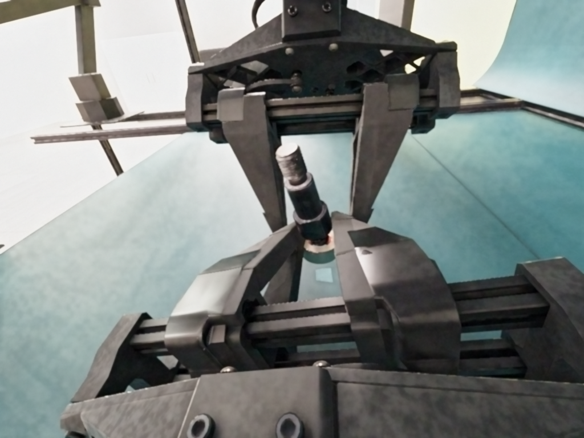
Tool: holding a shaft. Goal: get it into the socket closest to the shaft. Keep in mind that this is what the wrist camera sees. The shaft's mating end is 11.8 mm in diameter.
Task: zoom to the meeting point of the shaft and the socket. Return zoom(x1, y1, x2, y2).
zoom(290, 160, 400, 270)
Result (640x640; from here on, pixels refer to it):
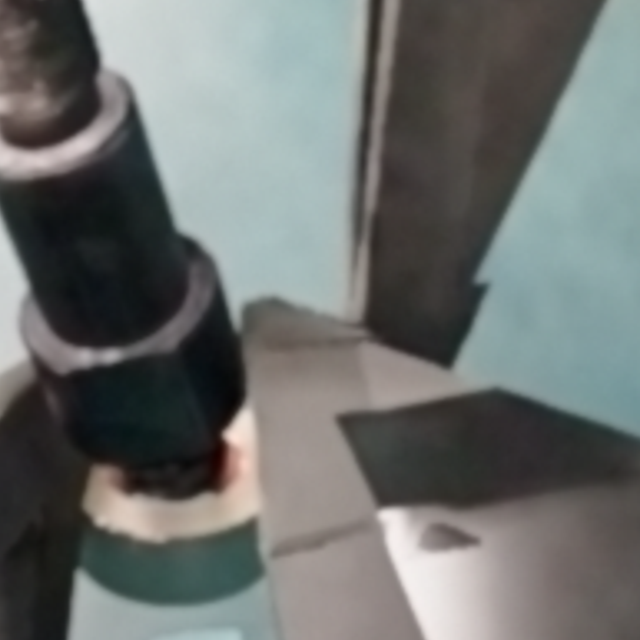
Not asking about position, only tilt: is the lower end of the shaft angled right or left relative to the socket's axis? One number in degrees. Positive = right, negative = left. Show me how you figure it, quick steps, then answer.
Lower end at [178, 466]
50 mm back along its center line: [43, 102]
If it were straight, that would be at [163, 26]
The difference has a component of 119.9 px left
At about 11.54 px/mm, that's 119.9 / 11.54 = 10.4 mm
Its back end leans asin(10.4 / 50) = 12° that way, so its lower end points right
=> +12
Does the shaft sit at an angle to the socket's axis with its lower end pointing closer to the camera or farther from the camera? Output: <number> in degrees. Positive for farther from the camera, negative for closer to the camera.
+12
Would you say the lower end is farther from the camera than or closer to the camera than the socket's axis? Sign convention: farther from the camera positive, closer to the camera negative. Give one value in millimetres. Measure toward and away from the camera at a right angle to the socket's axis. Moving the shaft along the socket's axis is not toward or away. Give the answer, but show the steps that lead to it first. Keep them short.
Lower end at [178, 466], socket at [172, 461]
Gap along the axis ≈ 2.3 mm
Pushed straight in, it lands at [178, 482]
Its miss has a component of 21.0 px closer to the camera
Scale that way ≈ 5.84 px/mm
Offset = 21.0 / 5.84 = 3.6 mm
=> -3.6
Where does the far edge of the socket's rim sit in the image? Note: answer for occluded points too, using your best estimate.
[170, 419]
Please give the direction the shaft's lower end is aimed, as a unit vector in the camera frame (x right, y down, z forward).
[0.30, 0.67, 0.68]
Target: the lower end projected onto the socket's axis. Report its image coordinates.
[171, 445]
